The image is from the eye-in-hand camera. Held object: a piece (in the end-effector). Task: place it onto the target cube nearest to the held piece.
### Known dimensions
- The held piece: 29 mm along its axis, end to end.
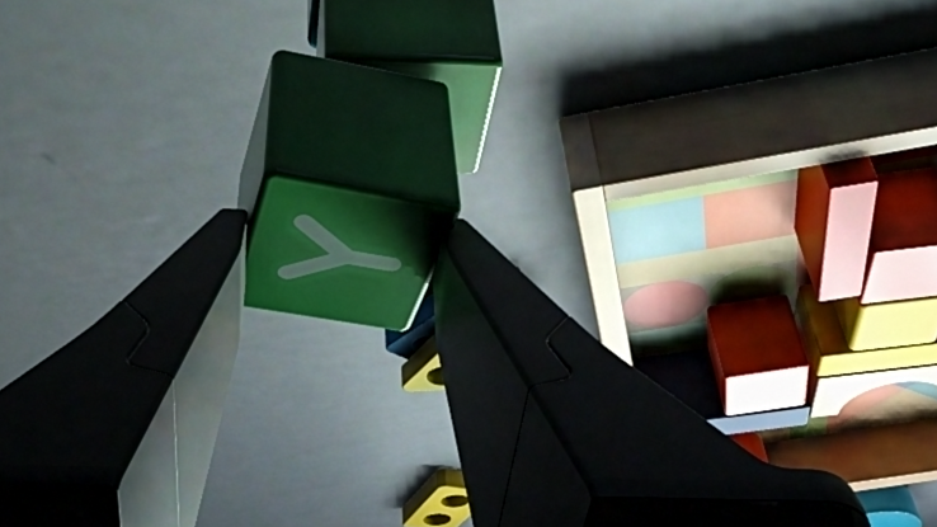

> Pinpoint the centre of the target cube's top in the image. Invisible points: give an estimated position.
[406, 119]
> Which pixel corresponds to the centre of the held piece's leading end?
[341, 130]
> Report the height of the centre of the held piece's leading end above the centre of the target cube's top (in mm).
3 mm
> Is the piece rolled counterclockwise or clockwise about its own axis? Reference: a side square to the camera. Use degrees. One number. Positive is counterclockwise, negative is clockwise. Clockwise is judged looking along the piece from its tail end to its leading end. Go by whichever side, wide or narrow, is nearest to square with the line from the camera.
-14.1
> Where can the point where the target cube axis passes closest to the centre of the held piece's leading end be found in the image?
[407, 130]
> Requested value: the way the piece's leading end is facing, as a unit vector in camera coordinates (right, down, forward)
[-0.05, -0.65, 0.76]
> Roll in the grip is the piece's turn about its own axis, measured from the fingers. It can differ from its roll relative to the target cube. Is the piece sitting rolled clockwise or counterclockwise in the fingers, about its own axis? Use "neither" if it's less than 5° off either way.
Clockwise
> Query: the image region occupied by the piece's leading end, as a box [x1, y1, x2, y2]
[238, 44, 451, 206]
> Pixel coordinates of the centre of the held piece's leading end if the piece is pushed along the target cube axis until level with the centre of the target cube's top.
[341, 119]
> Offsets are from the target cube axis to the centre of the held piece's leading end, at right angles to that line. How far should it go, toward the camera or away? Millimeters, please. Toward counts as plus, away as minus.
-1 mm
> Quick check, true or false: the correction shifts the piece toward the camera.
False
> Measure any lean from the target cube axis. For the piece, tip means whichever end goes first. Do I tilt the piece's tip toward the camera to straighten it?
Yes.
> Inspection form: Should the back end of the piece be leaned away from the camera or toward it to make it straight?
The back end should be leaned 7.7° away from the camera.
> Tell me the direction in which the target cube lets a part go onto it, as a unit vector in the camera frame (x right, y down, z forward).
[-0.06, -0.74, 0.67]
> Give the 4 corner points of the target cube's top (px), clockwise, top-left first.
[324, 54], [506, 61], [479, 177], [315, 172]
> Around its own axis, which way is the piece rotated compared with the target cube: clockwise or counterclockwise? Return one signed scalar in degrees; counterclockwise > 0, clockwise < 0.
-10.4
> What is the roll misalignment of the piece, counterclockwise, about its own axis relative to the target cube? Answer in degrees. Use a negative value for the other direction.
-10.4
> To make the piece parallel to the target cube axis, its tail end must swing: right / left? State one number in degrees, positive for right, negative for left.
0.4
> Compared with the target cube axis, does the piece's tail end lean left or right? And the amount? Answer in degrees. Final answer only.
Left, 0.4°
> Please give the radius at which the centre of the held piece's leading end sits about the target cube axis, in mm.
11 mm
